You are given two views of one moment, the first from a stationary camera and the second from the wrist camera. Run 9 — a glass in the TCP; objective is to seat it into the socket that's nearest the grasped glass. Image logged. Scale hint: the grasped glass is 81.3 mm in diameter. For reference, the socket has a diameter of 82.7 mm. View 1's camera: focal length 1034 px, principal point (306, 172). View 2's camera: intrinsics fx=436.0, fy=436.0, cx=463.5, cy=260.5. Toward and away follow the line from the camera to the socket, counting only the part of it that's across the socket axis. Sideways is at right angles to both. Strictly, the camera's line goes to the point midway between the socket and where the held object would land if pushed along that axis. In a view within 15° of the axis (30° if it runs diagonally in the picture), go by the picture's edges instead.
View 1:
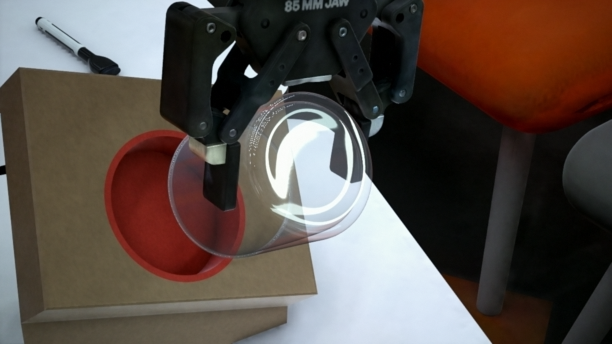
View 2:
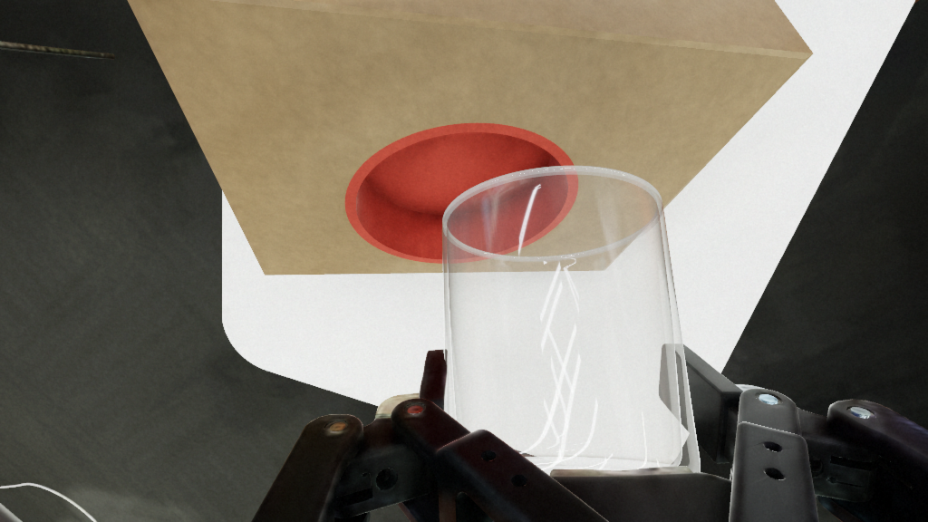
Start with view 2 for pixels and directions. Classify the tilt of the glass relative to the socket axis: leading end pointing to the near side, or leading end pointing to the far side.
near side

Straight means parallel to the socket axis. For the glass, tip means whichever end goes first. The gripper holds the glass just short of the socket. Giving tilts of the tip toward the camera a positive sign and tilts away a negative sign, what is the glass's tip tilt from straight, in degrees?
+7.8°

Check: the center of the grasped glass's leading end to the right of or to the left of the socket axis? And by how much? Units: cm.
right, 3.2 cm

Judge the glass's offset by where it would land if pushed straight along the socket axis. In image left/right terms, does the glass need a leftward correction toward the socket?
Yes
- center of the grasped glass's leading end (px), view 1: (231, 188)
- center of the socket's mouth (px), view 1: (177, 204)
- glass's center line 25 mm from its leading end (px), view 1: (252, 182)
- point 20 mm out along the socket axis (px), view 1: (195, 193)
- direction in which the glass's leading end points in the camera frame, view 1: [-0.54, 0.15, 0.83]
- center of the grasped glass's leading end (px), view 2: (547, 221)
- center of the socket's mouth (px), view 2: (463, 209)
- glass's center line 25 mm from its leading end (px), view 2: (552, 283)
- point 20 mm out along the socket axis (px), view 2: (468, 252)
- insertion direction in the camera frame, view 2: [-0.10, -0.88, 0.47]
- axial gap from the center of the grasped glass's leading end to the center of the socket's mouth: 1.0 cm
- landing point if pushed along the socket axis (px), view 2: (542, 200)
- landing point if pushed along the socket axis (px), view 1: (222, 193)
